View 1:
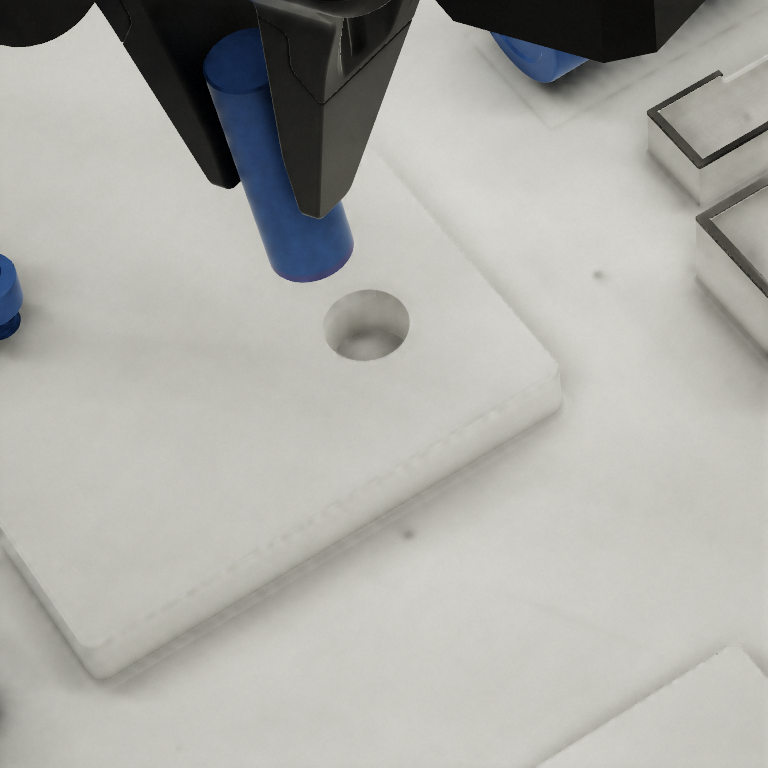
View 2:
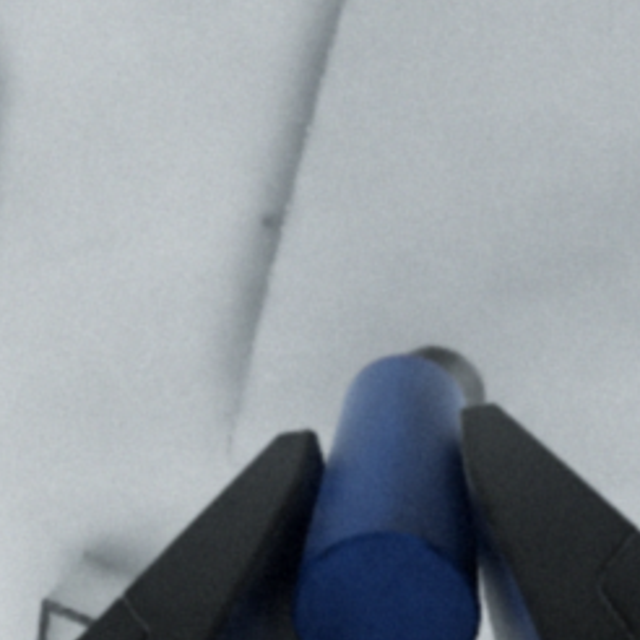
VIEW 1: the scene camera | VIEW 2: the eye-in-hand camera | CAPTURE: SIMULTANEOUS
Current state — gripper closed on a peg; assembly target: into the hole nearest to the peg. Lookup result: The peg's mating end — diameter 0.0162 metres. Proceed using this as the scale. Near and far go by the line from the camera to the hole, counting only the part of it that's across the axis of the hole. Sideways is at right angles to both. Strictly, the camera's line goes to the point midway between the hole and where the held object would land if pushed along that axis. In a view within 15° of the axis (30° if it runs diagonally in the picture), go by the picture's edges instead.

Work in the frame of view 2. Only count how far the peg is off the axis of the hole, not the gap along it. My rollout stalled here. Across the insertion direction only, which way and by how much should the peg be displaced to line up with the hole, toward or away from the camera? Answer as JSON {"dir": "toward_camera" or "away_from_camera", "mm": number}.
{"dir": "away_from_camera", "mm": 9.1}
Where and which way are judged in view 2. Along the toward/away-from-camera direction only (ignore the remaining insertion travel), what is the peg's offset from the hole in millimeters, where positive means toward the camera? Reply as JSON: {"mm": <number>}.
{"mm": 9.1}
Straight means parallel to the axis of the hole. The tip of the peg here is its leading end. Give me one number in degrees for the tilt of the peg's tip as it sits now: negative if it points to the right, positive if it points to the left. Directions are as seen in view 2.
+8°
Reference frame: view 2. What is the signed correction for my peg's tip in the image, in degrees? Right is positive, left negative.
8°
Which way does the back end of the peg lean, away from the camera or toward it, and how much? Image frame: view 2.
Toward the camera, 4 degrees.
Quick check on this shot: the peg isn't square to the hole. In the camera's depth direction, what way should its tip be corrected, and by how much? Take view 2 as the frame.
Toward the camera, 4°
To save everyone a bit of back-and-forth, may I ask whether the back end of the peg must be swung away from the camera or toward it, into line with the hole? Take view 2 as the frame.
Away
